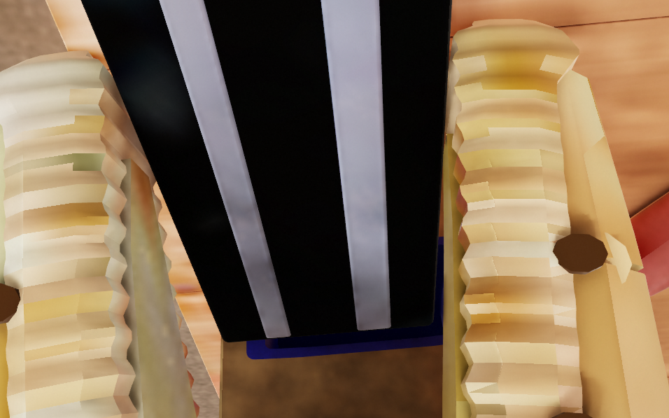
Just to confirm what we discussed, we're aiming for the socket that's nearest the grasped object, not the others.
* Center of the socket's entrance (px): (359, 295)
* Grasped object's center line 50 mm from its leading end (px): (305, 168)
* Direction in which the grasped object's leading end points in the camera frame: [0.09, 0.59, 0.80]
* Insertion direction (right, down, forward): [0.06, 0.61, 0.79]
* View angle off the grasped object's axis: 32°
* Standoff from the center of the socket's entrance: 16 mm
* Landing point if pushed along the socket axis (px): (328, 317)
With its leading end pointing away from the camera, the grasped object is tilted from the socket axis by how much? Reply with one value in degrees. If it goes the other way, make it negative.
1
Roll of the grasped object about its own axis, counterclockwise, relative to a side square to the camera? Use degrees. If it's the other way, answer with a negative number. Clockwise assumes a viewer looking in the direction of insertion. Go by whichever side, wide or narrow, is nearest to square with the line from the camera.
-5
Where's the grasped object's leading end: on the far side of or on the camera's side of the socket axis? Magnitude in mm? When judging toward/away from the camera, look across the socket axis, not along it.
Camera's side, 6 mm
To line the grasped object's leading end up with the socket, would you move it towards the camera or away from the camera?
Away
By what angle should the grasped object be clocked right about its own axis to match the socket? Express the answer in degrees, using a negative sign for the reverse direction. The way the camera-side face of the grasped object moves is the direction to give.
1
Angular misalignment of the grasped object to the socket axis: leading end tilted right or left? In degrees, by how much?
Right, 1°
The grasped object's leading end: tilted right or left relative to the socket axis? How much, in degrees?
Right, 1°
